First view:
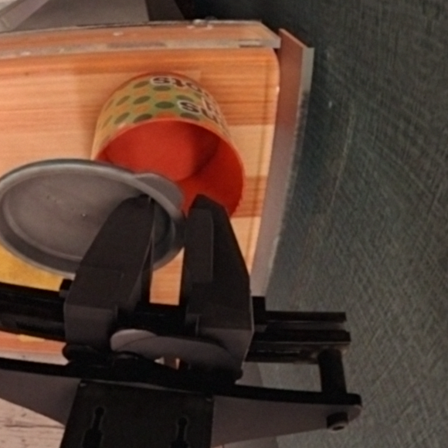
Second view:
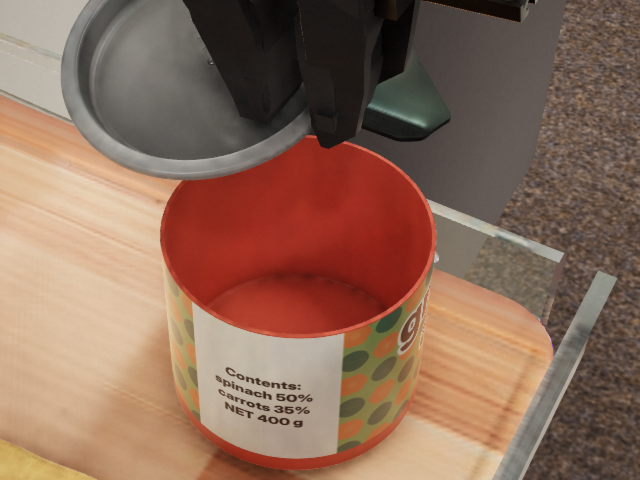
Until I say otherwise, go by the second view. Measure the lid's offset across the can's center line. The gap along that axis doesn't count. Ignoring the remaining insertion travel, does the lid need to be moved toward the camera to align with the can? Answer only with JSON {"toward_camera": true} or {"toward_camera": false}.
{"toward_camera": true}
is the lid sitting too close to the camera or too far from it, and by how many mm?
too far from the camera, 23.3 mm
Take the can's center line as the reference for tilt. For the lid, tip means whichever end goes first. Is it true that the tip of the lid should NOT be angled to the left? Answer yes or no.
no
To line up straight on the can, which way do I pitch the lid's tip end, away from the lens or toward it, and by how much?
Toward the lens, 13°
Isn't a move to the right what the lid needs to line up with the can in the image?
Yes
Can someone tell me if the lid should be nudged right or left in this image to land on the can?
It should be nudged right.
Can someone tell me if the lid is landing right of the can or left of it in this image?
It's landing left of it.
